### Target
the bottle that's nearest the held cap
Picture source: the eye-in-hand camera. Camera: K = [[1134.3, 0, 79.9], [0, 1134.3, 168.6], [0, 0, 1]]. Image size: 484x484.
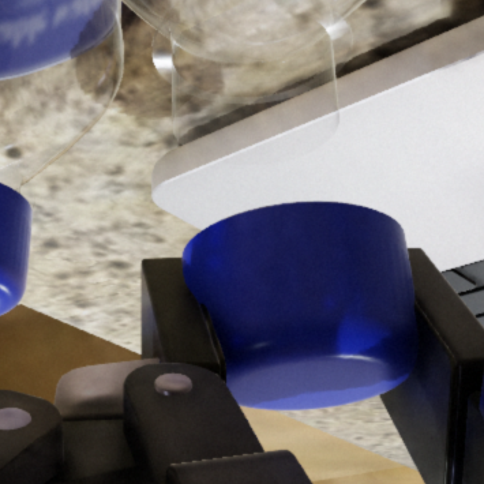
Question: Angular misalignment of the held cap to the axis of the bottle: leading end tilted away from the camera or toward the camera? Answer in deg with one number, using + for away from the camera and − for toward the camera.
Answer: -1

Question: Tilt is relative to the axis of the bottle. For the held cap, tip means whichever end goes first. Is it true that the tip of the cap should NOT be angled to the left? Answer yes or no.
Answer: yes

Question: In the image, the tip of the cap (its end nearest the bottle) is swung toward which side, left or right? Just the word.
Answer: left

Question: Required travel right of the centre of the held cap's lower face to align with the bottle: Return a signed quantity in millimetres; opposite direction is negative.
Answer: -4.2

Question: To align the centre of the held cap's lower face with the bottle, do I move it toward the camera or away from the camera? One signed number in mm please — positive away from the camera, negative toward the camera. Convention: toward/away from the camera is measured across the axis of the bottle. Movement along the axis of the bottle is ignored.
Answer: 2.2

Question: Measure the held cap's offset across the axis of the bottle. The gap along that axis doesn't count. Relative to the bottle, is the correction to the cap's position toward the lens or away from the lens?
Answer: Away from the lens
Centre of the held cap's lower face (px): (291, 248)
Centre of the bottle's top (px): (255, 125)
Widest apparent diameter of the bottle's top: 165 px
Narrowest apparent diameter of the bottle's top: 84 px
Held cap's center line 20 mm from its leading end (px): (309, 385)
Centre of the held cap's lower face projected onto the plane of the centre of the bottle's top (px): (282, 115)
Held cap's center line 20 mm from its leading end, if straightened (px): (300, 384)
